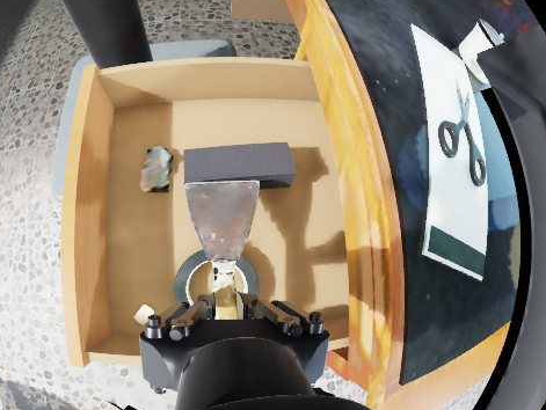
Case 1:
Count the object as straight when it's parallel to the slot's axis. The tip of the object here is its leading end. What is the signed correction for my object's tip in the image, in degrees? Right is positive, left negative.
-3.4°

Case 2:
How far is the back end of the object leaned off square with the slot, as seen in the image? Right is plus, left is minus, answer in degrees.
-3.4°

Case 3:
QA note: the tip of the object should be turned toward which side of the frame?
Left

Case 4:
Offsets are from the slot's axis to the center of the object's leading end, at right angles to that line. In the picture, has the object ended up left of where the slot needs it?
Yes

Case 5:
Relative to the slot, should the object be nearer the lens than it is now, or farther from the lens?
Farther

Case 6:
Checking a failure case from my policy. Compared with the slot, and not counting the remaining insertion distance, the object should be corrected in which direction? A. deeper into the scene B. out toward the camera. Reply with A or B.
A

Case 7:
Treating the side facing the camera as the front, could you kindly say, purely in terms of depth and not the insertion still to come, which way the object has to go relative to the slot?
Toward the back

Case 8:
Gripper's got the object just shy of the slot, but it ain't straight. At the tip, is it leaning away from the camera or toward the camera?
Toward
